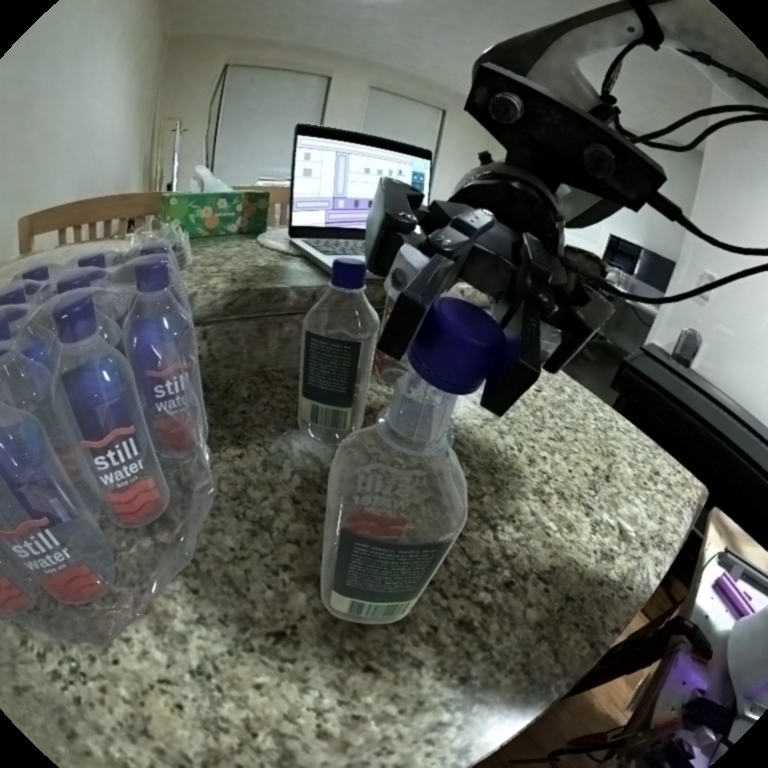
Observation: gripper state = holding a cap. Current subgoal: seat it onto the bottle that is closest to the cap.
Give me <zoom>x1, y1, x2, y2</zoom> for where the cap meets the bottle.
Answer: <zoom>360, 270, 560, 470</zoom>
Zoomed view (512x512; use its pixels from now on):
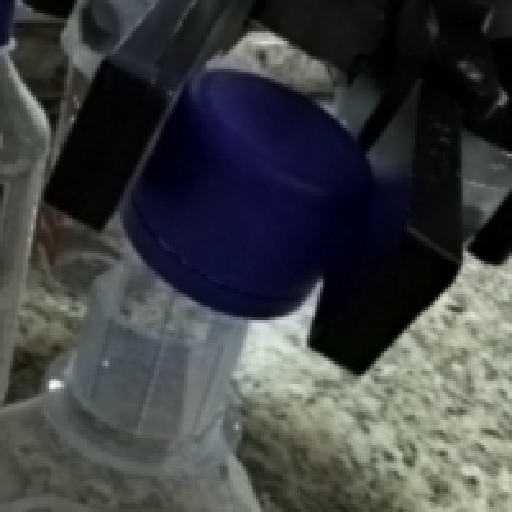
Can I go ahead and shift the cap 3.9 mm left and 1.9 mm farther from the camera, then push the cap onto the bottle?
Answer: Not yet. Tilt the cap's back end 12° left and 8° farther from the camera, pivoting on its bottom. Then make that move, and slide it straight on.
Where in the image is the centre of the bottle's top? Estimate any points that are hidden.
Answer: (171, 301)
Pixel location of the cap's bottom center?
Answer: (217, 242)
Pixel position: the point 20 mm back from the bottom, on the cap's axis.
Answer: (284, 128)
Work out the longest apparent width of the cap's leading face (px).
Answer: 212 px
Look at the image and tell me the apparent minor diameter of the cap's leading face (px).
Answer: 116 px
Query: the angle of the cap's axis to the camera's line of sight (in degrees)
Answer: 57°
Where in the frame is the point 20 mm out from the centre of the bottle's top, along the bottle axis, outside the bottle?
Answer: (205, 179)
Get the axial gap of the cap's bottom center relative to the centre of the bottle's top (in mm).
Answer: 12.2 mm
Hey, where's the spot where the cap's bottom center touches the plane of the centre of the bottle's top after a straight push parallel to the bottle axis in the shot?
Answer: (195, 315)
